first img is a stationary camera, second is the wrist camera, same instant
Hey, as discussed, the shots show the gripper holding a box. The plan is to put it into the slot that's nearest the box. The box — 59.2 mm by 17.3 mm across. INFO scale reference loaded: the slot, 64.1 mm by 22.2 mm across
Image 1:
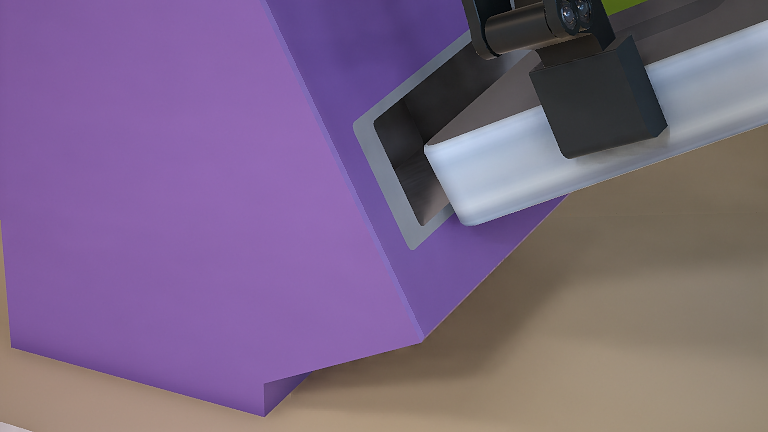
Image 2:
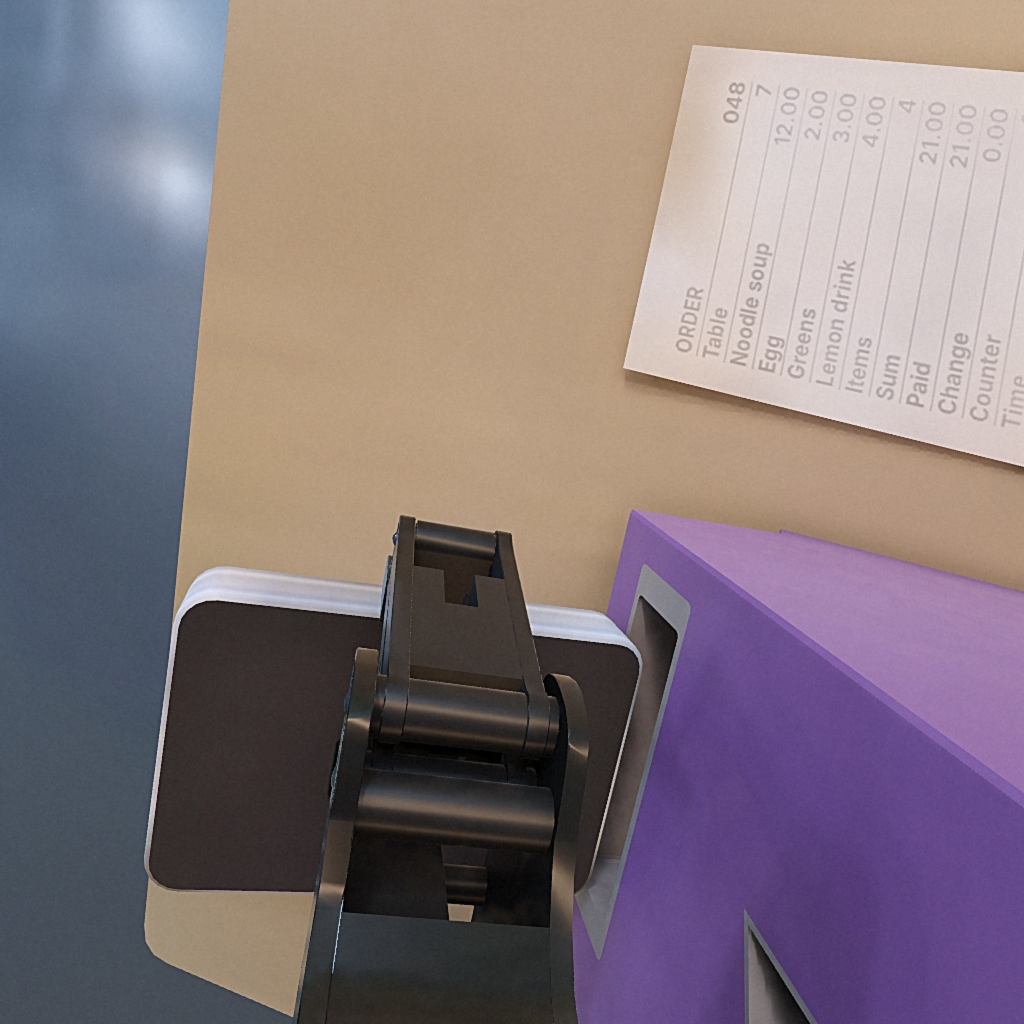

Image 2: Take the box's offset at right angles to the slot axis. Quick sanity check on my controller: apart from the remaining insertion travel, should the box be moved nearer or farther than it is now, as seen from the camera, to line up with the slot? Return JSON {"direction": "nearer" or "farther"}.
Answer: {"direction": "nearer"}
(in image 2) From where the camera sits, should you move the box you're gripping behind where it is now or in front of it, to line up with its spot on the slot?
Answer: In front
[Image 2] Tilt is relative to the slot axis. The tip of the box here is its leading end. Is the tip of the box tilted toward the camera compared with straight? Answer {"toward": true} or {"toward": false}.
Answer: {"toward": false}
